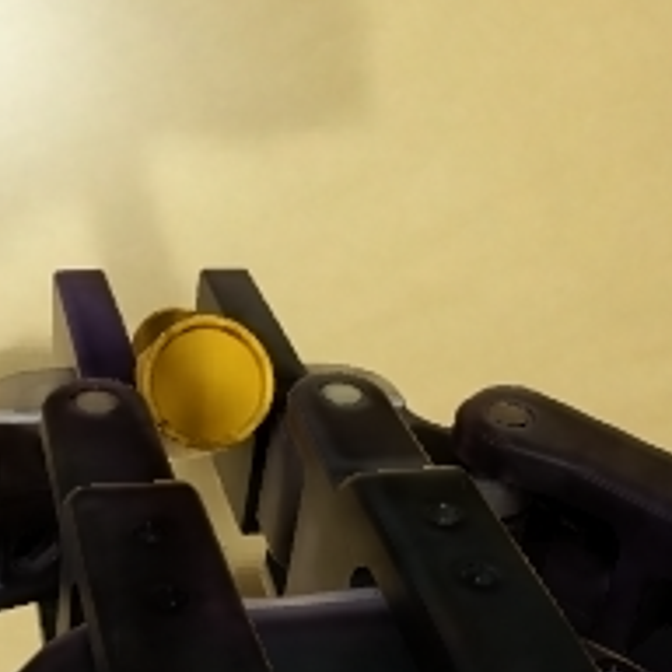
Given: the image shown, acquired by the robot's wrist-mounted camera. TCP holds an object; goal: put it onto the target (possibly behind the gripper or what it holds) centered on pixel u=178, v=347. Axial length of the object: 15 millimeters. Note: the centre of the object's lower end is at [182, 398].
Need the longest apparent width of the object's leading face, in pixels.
122

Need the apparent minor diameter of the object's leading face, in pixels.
119

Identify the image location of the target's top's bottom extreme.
[178, 385]

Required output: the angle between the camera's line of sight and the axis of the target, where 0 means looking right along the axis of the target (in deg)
3.7

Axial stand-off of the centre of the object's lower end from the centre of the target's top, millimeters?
Can't tell exactly from nearly end-on: about 18 to 37 mm. A side view would settle it.

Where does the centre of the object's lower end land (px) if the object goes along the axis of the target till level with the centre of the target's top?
[175, 401]

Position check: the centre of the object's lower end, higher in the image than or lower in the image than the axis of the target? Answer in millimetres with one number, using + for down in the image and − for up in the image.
8.3

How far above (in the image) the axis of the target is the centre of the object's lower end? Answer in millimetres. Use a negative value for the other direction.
-8.3

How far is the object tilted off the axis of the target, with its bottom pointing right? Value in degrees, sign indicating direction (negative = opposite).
-9.5

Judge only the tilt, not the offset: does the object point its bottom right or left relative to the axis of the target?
Left

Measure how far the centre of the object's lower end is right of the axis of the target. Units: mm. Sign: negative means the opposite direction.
-0.6

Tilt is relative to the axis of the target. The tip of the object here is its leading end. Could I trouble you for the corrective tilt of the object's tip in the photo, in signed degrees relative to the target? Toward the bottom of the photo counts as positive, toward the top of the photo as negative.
-5.7°

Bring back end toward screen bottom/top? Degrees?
Toward screen bottom, 5.7°

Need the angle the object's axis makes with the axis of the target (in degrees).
11.1
